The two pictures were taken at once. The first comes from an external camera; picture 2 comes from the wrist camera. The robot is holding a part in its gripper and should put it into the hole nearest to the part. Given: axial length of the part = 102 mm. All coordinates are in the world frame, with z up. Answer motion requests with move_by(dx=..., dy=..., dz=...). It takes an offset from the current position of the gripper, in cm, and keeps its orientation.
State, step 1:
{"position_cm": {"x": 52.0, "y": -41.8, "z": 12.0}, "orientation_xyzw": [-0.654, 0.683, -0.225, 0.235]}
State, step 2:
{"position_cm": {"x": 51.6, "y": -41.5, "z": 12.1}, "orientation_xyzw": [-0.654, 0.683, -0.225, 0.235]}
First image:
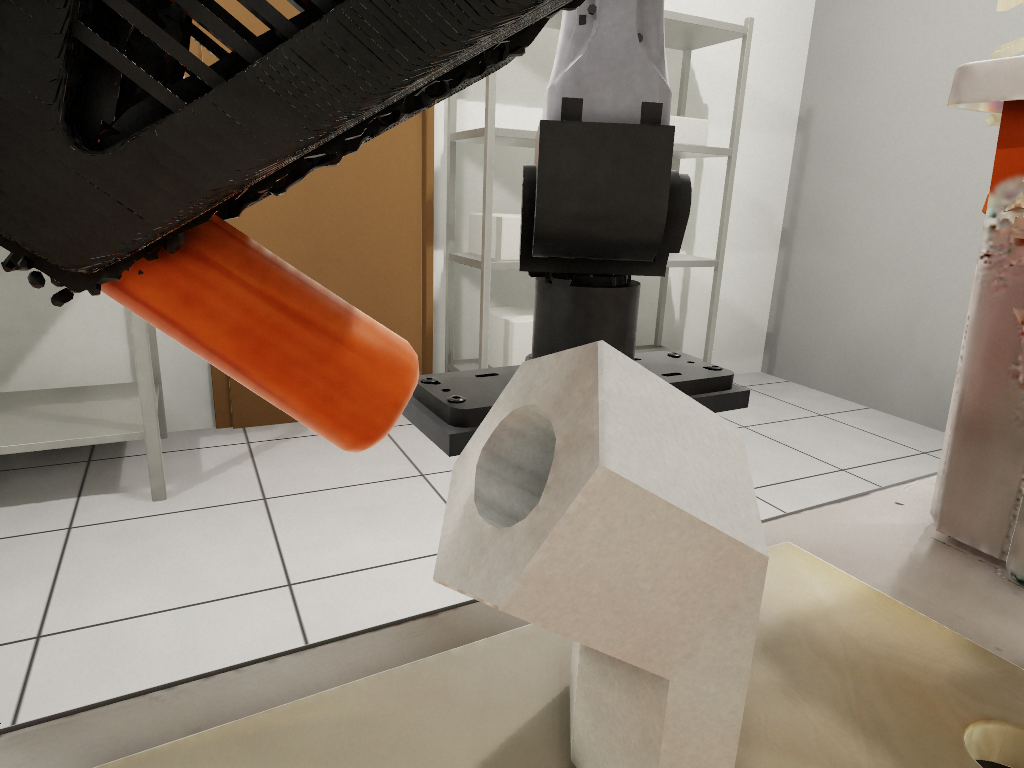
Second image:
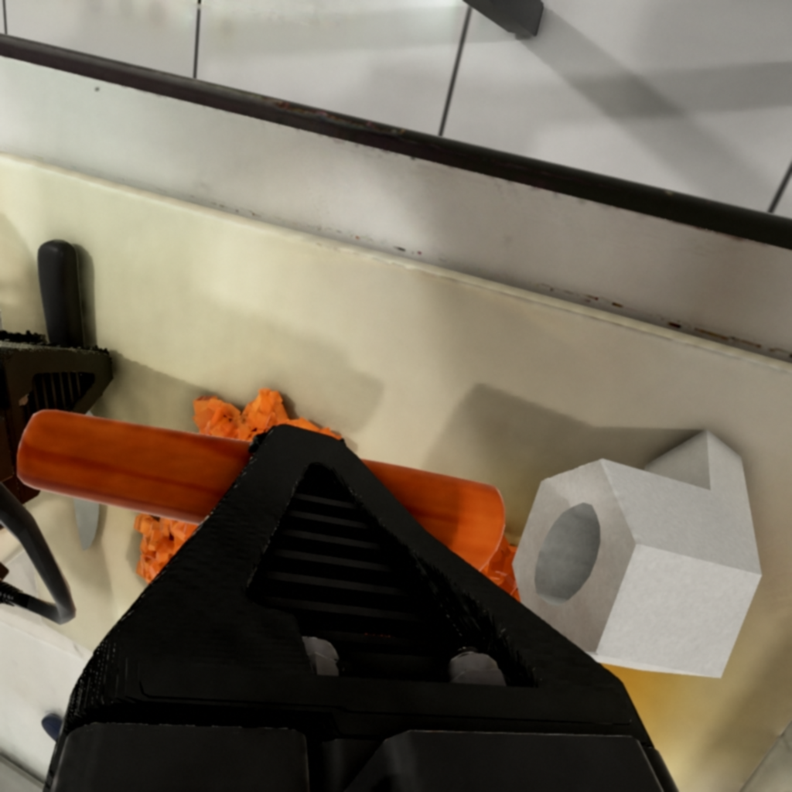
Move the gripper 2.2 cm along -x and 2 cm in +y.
move_by(dx=-2.2, dy=2.0, dz=0.0)

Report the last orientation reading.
[-0.654, 0.683, -0.225, 0.235]
